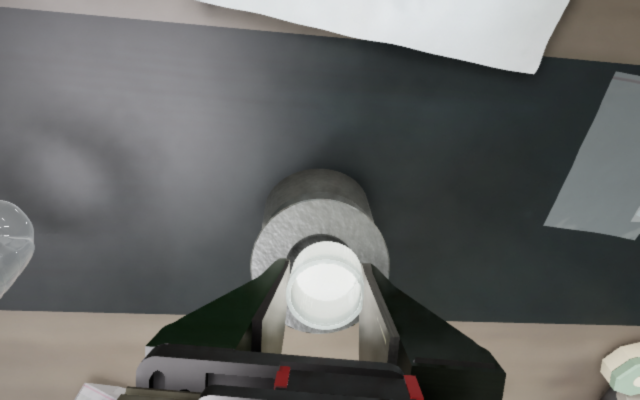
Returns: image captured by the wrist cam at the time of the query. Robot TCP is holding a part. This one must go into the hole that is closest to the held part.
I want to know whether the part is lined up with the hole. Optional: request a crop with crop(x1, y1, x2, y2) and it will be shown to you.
crop(260, 200, 420, 360)
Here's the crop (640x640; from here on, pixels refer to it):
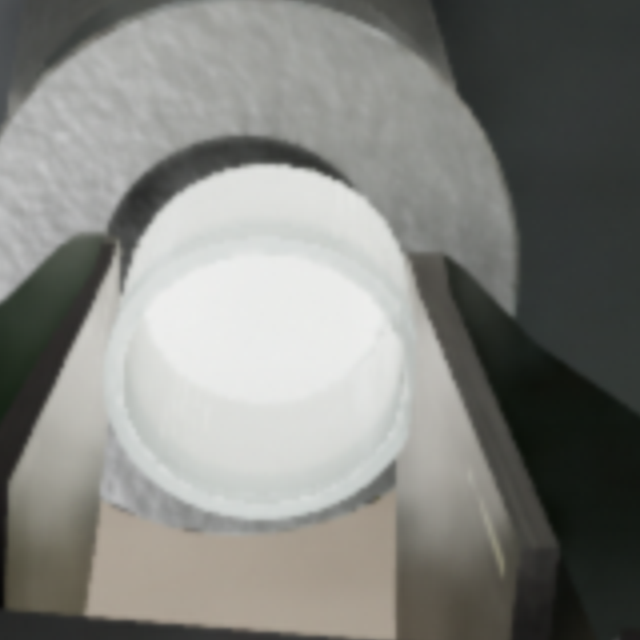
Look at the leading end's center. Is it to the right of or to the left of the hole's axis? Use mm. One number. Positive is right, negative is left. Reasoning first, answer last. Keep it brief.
Leading end at [267, 286], hole at [240, 273]
Gap along the axis ≈ 3.5 mm
Pushed straight in, it lands at [266, 277]
Its miss has a component of 25.6 px right
Scale that way ≈ 8.63 px/mm
Offset = 25.6 / 8.63 = 3.0 mm
So: 3.0
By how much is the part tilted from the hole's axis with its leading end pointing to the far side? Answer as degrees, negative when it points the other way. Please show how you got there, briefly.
If it were straight, the part would be seen about 18° from end-on
It's seen about 26° from end-on
Its tail end leans 26 - 18 = 8° to the far side, so its leading end points to the near side
So: -8
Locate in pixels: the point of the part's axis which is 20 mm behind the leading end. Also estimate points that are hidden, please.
[263, 375]
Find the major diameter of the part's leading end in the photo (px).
277 px
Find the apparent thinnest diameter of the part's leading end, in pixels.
247 px
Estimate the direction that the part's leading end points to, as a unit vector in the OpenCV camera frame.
[0.03, -0.27, 0.96]
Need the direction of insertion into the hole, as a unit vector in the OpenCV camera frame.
[-0.01, -0.13, 0.99]
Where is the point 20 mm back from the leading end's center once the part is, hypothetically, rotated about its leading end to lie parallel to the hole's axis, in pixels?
[272, 349]
